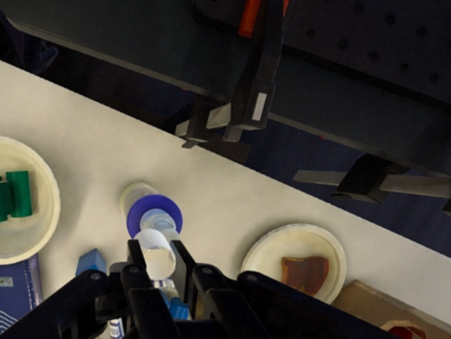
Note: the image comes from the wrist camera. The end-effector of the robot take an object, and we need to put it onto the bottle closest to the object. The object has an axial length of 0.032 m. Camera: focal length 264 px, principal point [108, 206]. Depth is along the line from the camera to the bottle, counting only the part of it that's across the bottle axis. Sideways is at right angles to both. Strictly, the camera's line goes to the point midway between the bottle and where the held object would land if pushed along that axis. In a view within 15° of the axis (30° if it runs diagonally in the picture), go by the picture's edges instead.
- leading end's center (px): [149, 245]

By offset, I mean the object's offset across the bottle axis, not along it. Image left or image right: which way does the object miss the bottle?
Image left

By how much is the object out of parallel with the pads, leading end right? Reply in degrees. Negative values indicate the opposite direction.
-0.3
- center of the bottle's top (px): [168, 240]

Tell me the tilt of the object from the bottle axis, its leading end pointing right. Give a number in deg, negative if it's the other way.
-0.5
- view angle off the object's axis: 21.0 degrees
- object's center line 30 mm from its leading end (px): [157, 262]
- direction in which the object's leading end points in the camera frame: [-0.02, -0.18, 0.98]
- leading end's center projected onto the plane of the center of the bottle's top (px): [148, 243]
